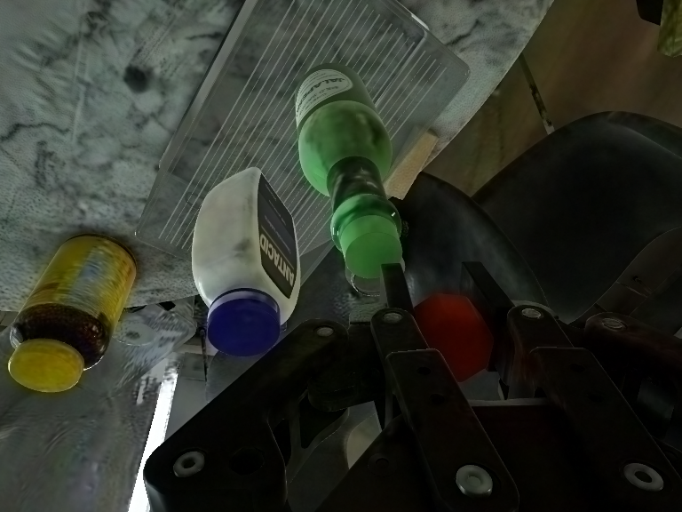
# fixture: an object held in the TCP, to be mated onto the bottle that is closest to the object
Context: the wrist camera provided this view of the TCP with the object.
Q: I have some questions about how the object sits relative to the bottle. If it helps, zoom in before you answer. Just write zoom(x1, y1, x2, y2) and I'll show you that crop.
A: zoom(270, 180, 500, 410)
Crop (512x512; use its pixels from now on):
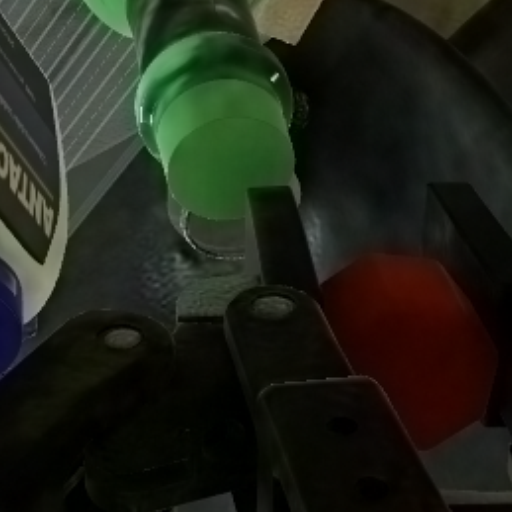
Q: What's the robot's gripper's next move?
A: Tilt the object's back end 15.2 degrees farther from the camera, pivoting on its leading end. Move the object 14.8 mm left and 6.1 mm closer to the camera. Then slide it straight on.
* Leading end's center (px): [387, 327]
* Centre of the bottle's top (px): [231, 170]
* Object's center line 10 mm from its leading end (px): [403, 368]
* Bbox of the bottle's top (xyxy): [165, 116, 295, 221]
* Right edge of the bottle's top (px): [294, 149]
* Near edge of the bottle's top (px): [212, 120]
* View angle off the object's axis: 34.0 degrees
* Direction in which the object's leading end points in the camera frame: [-0.01, -0.39, 0.92]
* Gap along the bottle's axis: 37.3 mm
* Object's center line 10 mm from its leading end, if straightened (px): [408, 382]
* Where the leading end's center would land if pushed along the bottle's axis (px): [324, 169]
